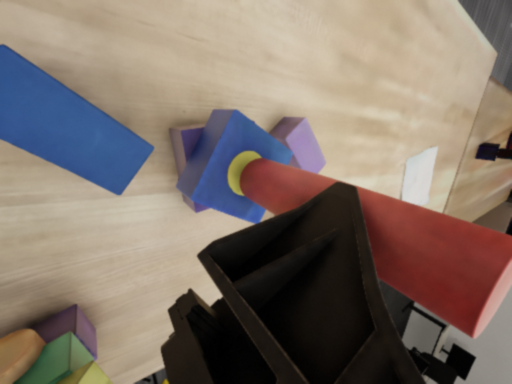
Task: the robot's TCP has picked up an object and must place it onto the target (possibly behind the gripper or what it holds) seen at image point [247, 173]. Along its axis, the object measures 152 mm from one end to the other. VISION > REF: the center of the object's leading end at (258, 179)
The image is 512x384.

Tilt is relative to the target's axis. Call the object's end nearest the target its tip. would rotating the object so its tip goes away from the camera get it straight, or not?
no
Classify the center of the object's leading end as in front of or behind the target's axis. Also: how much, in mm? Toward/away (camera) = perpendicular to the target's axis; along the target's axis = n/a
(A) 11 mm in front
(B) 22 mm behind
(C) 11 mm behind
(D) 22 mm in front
C
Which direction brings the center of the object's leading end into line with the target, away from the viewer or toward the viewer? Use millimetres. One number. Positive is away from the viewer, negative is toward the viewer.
-11
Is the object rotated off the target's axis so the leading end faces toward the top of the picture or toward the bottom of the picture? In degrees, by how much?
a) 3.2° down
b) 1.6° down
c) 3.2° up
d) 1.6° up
d
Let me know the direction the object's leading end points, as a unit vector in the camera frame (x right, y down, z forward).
[-0.52, -0.29, 0.80]
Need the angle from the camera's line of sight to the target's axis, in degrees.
36.1
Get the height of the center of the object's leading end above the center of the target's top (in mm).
3
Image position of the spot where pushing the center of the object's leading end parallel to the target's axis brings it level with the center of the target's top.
(256, 178)
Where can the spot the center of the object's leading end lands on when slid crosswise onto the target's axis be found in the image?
(249, 174)
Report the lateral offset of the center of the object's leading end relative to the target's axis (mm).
11
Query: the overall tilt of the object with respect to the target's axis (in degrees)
3.4
